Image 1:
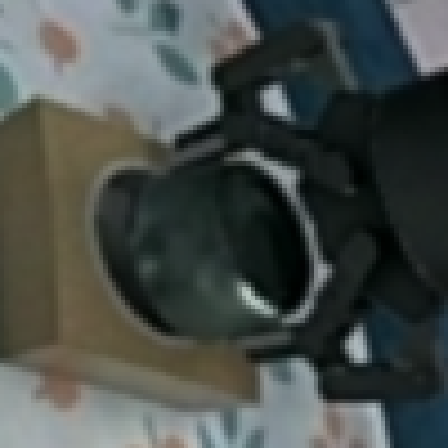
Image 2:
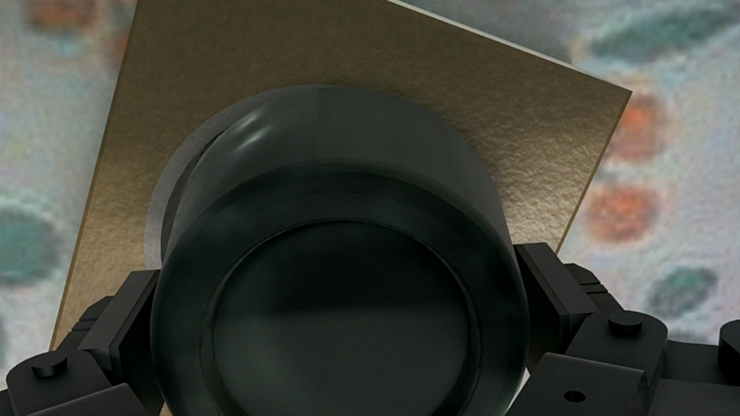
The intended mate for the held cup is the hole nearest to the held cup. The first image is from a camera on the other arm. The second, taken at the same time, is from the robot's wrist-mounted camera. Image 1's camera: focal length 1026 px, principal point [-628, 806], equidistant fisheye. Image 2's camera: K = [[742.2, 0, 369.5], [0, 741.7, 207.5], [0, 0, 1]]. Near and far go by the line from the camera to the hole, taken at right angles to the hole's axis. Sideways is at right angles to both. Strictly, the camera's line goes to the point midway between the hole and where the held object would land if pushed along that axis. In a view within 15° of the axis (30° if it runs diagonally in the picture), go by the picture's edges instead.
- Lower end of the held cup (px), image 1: [190, 258]
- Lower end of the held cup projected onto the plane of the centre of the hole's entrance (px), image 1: [173, 263]
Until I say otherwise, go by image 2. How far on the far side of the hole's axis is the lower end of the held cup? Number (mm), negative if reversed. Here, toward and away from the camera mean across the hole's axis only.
-6.2
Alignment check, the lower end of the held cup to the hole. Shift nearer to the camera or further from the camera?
Further
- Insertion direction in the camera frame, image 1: [0.02, -0.22, 0.97]
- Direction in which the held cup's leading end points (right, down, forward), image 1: [-0.01, -0.23, 0.97]
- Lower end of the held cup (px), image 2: [341, 253]
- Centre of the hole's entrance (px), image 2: [318, 257]
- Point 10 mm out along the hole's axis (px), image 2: [316, 273]
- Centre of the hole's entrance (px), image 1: [161, 251]
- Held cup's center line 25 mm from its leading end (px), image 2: [341, 295]
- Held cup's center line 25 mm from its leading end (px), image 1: [228, 247]
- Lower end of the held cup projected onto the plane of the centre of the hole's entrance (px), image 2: [342, 236]
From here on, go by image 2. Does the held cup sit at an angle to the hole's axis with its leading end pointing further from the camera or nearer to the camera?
Further
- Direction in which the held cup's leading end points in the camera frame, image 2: [-0.04, -0.28, 0.96]
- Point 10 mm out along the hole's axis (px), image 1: [175, 246]
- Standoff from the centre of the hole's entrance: 11.8 mm
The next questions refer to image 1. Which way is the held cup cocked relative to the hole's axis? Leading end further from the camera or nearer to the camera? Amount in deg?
2 degrees nearer
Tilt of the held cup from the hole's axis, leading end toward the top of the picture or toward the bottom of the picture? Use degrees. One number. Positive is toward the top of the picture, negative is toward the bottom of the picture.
1
